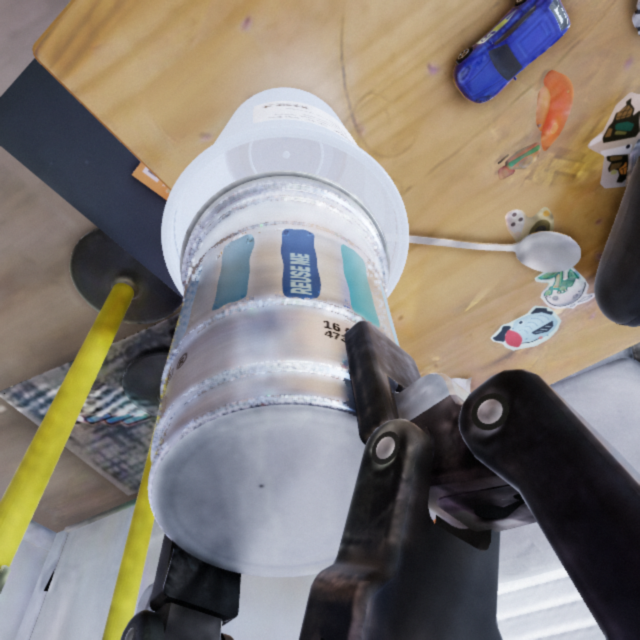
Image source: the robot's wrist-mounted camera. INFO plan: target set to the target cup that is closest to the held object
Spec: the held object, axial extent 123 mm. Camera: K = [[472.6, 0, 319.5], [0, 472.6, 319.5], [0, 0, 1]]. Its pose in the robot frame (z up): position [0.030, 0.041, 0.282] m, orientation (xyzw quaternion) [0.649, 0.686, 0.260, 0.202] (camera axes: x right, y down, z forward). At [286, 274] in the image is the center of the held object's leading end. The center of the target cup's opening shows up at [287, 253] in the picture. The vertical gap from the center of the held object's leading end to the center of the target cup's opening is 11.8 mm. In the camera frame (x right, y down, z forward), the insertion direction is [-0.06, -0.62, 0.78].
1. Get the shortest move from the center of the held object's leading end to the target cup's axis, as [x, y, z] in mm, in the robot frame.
[-4.4, 0.3, 0.0]
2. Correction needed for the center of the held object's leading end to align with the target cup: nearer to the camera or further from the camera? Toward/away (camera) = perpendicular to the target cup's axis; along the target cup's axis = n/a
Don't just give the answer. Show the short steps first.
Leading end at [286, 274], target cup at [287, 253]
Gap along the axis ≈ 11.8 mm
Pushed straight in, it lands at [286, 261]
Its miss has a component of 8.0 px further from the camera
Scale that way ≈ 1.81 px/mm
Offset = 8.0 / 1.81 = 4.4 mm
Answer: nearer
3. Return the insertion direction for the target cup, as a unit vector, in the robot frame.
[0.00, 0.00, -1.00]
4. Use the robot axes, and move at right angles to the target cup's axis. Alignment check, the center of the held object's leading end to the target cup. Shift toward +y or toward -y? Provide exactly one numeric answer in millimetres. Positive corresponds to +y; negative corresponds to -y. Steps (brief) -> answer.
Move to the right ≈ 0.5 mm, along [-0.04, 1.00, 0.00]
Move further from the camera ≈ -4.4 mm, along [1.00, 0.04, 0.00]
y: 0.5 × 1.0 + -4.4 × 0.04 = 0.3 mm
Answer: 0.3
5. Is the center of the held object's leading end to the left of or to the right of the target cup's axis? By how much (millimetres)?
0.5 mm left
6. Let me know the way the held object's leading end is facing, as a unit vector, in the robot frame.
[0.11, 0.01, -0.99]
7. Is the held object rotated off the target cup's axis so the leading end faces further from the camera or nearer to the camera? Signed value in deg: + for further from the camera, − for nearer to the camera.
6
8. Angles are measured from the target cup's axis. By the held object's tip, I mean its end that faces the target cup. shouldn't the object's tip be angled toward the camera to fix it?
yes
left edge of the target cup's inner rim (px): [168, 253]
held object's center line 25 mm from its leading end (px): [286, 301]
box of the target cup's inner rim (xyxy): [168, 134, 402, 341]
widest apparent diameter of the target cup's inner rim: 236 px
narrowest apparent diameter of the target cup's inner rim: 207 px
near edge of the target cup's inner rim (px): [286, 133]
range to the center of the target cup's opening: 22.7 cm
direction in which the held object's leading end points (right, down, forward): [-0.06, -0.53, 0.85]
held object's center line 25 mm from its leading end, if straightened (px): [287, 307]
